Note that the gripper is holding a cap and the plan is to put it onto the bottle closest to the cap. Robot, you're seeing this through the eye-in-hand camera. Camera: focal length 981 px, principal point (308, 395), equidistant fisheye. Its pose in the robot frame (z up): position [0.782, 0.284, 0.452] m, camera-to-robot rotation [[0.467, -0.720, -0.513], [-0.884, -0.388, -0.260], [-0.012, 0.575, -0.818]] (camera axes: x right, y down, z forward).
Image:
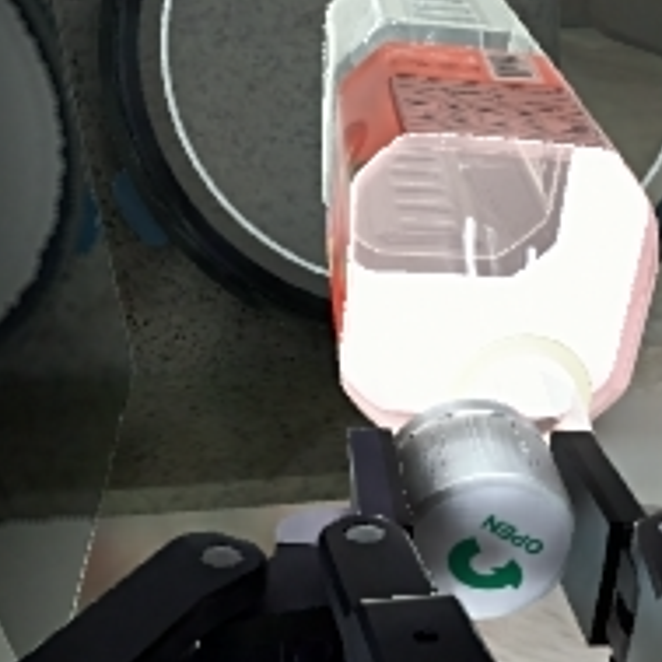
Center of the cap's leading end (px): (463, 473)
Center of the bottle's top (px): (539, 461)
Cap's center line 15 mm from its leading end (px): (475, 523)
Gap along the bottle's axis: 16 mm
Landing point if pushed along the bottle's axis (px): (453, 419)
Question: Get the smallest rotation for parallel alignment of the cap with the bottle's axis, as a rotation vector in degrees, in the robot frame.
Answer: [2, -6, 0]
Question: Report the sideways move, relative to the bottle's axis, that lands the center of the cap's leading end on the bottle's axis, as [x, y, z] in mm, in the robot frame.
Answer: [-0.7, -21.1, 0.0]
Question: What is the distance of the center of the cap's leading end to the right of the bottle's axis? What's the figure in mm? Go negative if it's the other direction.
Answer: -14
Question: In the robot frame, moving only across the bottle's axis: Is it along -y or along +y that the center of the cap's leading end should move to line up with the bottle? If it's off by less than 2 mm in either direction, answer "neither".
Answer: -y
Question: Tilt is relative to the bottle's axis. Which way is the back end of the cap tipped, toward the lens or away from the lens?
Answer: Toward the lens
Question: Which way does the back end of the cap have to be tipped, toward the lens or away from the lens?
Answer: Away from the lens
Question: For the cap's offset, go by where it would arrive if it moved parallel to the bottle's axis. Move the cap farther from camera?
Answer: Yes
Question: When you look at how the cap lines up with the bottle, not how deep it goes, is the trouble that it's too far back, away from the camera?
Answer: No
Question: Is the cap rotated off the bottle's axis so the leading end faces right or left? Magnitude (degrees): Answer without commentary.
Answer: Left, 2.7°
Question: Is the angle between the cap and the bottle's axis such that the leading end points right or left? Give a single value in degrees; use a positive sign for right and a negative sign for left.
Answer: -2.7
